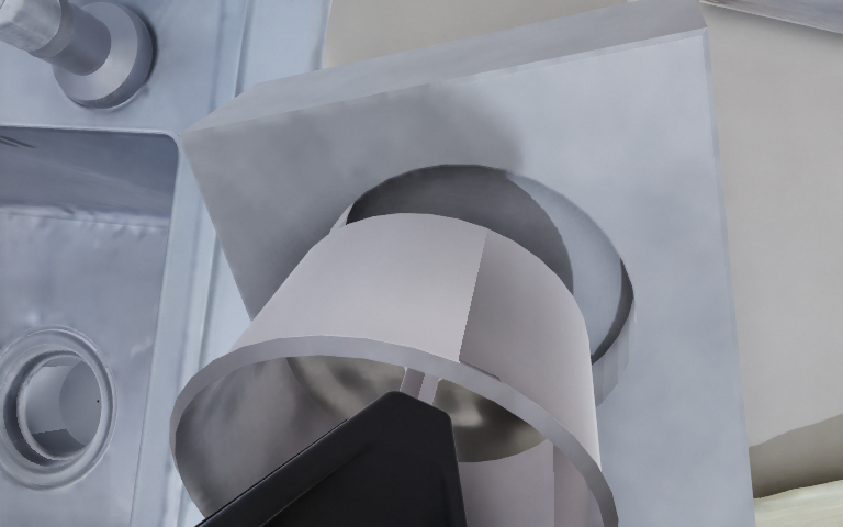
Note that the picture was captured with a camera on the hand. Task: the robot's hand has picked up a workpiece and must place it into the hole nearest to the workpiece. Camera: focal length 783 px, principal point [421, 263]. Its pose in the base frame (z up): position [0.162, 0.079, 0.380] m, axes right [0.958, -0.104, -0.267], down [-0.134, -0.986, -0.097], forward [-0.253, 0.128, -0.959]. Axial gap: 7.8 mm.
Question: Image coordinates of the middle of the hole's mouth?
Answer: [468, 317]
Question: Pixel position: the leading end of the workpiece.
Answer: [433, 339]
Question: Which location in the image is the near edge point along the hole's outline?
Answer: [522, 174]
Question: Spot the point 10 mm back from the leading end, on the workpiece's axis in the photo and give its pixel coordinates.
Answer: [421, 378]
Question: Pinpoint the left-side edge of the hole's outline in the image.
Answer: [317, 261]
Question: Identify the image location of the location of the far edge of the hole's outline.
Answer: [425, 432]
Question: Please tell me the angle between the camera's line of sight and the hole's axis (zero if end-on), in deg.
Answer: 33°
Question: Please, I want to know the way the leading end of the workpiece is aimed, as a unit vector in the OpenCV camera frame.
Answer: [0.22, -0.61, 0.76]
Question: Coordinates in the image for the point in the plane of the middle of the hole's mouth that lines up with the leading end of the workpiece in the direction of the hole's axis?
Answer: [442, 317]
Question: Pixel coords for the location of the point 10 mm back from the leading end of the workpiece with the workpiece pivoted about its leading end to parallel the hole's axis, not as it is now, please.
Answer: [421, 370]
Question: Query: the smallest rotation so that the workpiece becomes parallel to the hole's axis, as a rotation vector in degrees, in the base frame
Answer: [-10, 2, 1]
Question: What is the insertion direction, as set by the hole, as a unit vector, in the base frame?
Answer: [0.06, 0.54, -0.84]
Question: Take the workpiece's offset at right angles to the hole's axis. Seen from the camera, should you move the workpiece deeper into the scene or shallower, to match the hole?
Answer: Shallower
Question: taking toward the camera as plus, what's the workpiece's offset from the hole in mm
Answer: -2 mm
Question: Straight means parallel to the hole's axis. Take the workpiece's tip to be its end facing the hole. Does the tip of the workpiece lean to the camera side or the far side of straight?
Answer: It leans to the camera side, by 10°.
